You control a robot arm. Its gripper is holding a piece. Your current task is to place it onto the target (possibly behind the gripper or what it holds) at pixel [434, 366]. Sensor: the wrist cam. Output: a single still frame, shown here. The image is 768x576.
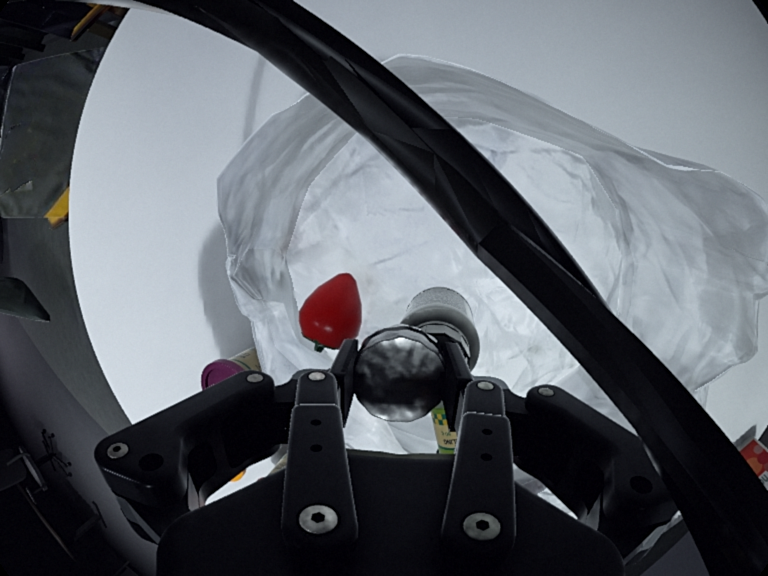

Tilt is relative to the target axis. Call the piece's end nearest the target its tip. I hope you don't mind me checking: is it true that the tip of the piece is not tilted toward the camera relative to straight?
Yes

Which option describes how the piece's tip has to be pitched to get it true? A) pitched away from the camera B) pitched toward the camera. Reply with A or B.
B

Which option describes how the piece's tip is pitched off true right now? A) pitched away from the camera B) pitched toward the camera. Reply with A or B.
A

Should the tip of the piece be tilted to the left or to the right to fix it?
The tip should be tilted to the right.

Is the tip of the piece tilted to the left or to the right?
The tip is tilted to the left.

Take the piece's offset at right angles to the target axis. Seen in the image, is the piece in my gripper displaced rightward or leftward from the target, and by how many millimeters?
Leftward, 14.9 mm

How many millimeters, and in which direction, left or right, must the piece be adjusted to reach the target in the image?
14.9 mm, right
